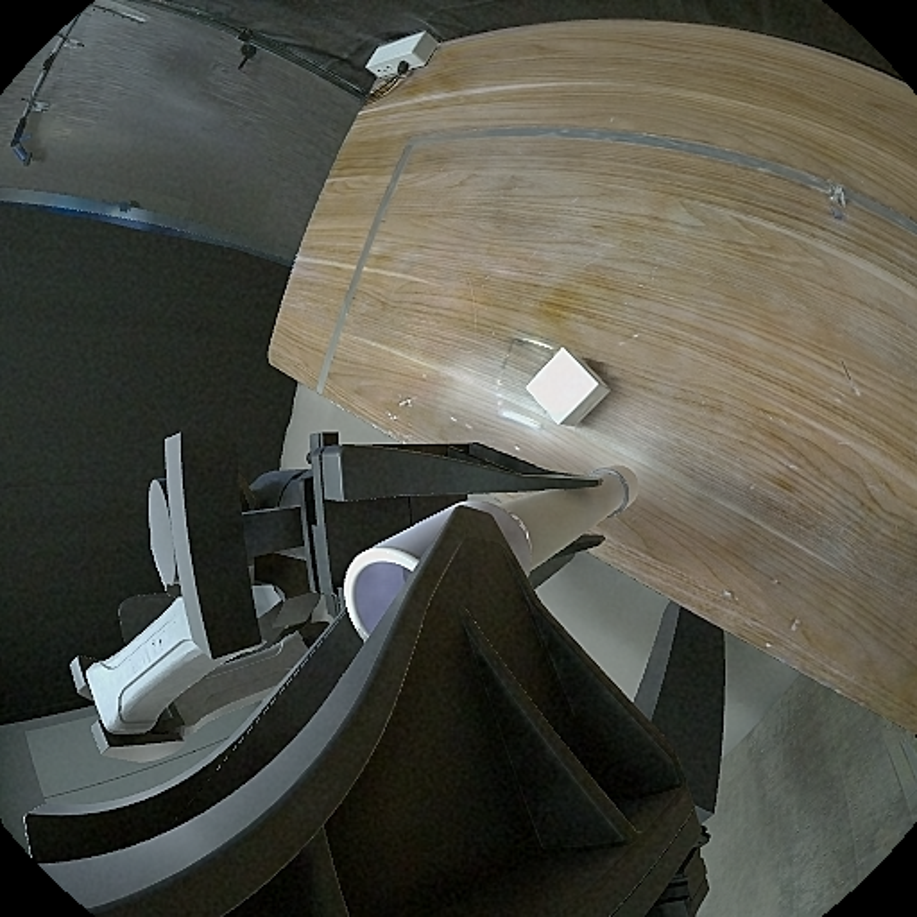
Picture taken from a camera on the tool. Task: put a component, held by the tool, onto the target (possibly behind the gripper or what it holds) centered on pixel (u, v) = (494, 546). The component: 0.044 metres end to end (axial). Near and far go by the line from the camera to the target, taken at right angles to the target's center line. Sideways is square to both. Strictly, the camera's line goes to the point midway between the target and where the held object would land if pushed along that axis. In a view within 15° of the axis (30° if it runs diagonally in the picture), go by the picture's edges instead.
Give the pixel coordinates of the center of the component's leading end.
(481, 551)
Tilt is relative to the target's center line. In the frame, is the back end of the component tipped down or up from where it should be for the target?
down
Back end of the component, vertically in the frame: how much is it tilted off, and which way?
9°, down
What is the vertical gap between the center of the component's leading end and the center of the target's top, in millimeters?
8 mm
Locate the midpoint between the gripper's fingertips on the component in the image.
(425, 547)
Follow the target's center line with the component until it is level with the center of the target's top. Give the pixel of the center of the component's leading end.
(494, 545)
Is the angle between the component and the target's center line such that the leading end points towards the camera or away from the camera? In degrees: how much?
away, 1°
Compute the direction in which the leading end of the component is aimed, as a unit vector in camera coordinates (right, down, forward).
[0.48, -0.16, 0.86]
